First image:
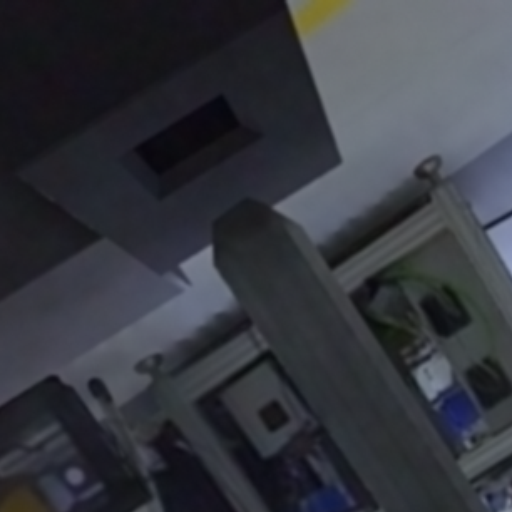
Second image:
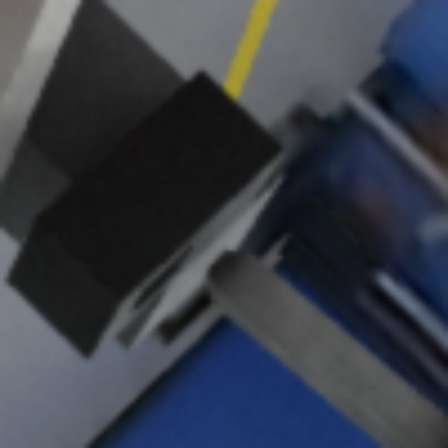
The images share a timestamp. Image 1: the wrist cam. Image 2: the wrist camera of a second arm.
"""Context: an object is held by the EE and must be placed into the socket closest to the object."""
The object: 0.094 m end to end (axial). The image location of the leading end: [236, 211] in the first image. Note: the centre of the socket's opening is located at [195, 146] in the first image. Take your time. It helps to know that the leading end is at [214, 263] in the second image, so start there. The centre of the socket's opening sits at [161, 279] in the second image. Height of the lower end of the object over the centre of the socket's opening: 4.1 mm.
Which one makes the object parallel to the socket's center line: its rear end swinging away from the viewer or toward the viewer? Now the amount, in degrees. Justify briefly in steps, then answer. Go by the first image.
If it were straight, the object would be seen about 72° from end-on
It's seen about 76° from end-on
Its rear end leans 76 - 72 = 4° away from the viewer, so its leading end points toward the viewer
Answer: 4 deg toward
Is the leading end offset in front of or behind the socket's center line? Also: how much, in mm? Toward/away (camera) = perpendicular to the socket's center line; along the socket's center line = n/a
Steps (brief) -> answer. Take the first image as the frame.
The first image: leading end at [236, 211], socket at [195, 146]
The second image: leading end at [214, 263], socket at [161, 279]
Let g be the gap along the axis, d the offset away from the first image's camera, and s the offset to the right in the first image
s ≈ -0.1 mm
In the first image it looks 7.2 mm out along the axis: 0.93 g + 0.37 d = 7.2
In the second image it looks -8.1 mm across the axis (down is positive): -0.89 d - 0.45 s = -8.1
Solving: g = 4.1 mm, d = 9.2 mm
Answer: 9.2 mm behind
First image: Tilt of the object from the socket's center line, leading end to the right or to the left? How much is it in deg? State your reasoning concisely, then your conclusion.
Leading end at [236, 211]
30 mm back along its center line: [392, 444]
If it were straight, that would be at [388, 446]
The difference has a component of 4.6 px to the right
At about 8.45 px/mm, that's 4.6 / 8.45 = 0.5 mm
Its rear end leans asin(0.5 / 30) = 1° that way, so its leading end points to the left
Answer: 1 deg left
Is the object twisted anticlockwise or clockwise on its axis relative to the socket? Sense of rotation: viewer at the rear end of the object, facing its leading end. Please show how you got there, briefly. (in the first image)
Across its leading end, its midline runs from [213, 228] to [259, 194]
Matched to the socket, that would run from [211, 227] to [260, 196]
So it's rolled about 12° anticlockwise
Answer: anticlockwise
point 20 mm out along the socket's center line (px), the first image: [310, 323]
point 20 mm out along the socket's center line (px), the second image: [246, 362]
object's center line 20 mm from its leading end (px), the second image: [304, 339]
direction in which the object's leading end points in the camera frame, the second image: [-0.77, -0.63, 0.08]
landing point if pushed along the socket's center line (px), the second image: [196, 246]
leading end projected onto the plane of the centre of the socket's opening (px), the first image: [214, 177]
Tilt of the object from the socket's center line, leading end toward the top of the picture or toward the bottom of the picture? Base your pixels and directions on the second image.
down
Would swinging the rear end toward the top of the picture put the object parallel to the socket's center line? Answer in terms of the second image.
no
